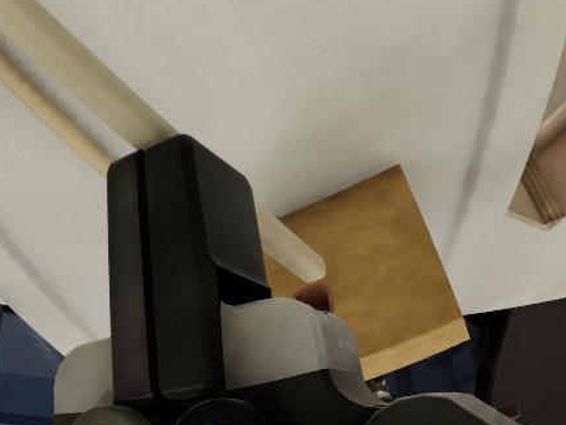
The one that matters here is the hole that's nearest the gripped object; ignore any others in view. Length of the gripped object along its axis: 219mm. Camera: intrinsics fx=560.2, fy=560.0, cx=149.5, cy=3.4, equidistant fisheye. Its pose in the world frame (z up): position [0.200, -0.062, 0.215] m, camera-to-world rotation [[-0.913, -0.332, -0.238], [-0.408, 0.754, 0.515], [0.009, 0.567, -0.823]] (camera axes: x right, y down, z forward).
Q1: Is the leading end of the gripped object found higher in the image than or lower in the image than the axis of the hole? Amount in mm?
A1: Lower, 3.5 mm
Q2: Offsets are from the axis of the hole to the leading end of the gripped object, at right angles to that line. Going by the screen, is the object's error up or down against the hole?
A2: The error is down on the screen.
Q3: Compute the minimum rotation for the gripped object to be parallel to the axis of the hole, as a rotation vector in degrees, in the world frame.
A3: [1, 2, -4]
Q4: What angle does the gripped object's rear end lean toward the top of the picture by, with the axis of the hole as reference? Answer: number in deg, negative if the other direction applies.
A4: -2.5
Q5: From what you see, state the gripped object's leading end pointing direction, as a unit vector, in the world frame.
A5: [-0.86, 0.51, -0.04]
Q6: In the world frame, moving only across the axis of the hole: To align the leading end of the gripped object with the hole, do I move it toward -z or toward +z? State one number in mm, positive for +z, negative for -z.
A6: -3.6
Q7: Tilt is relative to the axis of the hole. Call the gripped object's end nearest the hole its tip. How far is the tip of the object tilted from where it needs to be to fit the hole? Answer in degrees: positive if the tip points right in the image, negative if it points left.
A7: +3.6°
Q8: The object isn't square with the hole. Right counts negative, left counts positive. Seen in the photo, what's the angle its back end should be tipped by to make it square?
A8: -3.6°
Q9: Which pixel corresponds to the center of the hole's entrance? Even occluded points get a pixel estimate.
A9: [311, 306]
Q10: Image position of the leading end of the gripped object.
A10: [314, 270]
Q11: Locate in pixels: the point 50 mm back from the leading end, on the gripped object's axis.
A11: [205, 180]
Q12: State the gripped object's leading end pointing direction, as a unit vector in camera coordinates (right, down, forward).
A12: [0.58, 0.64, 0.50]
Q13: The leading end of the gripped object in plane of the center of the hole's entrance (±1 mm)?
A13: No
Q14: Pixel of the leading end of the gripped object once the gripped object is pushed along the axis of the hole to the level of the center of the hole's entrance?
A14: [346, 306]
